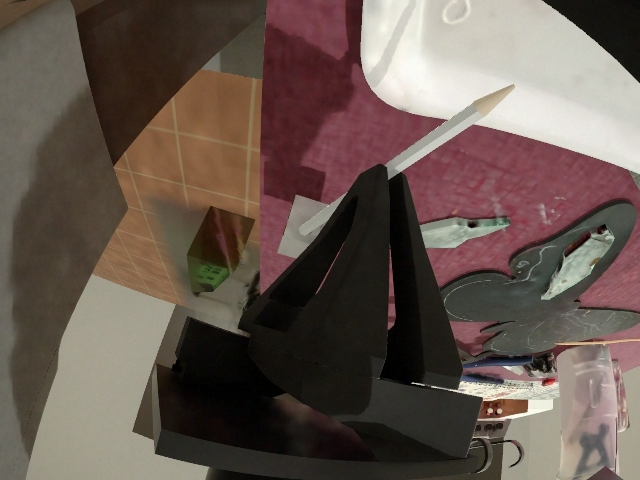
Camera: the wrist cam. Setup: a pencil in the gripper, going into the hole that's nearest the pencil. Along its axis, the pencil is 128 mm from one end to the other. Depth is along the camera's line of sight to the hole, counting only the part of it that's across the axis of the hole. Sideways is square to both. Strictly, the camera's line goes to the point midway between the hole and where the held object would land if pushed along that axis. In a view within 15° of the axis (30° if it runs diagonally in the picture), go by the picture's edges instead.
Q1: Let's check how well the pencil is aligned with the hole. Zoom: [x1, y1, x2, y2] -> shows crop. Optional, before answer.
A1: [250, 180, 350, 280]
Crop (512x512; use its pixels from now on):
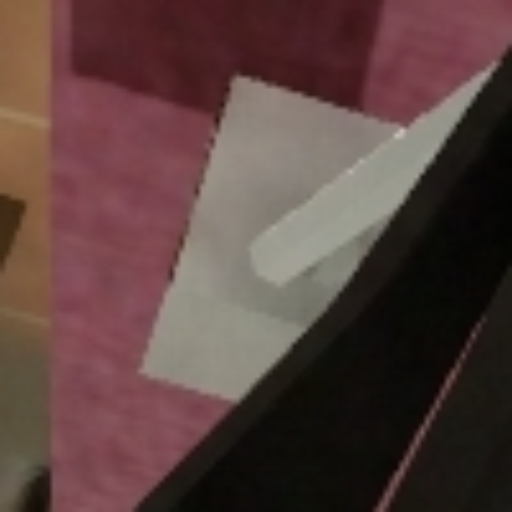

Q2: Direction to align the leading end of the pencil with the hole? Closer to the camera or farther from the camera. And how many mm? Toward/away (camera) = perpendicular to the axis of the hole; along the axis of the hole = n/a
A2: 7.5 mm farther

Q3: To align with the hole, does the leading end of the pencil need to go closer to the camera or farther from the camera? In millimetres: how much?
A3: 7.5 mm farther

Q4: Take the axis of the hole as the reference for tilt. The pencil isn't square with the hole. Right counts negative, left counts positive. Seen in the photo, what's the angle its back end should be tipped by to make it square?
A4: 16.1°

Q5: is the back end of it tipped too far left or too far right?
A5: right

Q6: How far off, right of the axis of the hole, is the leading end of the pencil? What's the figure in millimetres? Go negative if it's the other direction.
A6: -3.5

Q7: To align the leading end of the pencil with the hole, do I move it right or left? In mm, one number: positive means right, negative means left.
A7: 3.5

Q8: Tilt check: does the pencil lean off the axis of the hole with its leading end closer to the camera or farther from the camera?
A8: Closer

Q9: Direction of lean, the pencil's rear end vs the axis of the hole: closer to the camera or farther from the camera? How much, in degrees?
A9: 9.1 degrees farther

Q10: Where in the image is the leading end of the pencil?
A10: x=273, y=258

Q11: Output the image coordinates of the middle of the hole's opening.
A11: x=317, y=241

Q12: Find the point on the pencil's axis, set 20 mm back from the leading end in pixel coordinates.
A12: x=371, y=189

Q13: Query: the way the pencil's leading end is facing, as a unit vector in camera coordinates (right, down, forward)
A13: [-0.51, 0.31, 0.80]

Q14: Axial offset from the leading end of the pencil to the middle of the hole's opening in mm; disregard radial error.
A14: 7.7 mm

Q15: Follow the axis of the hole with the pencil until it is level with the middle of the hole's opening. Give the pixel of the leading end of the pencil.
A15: x=262, y=282
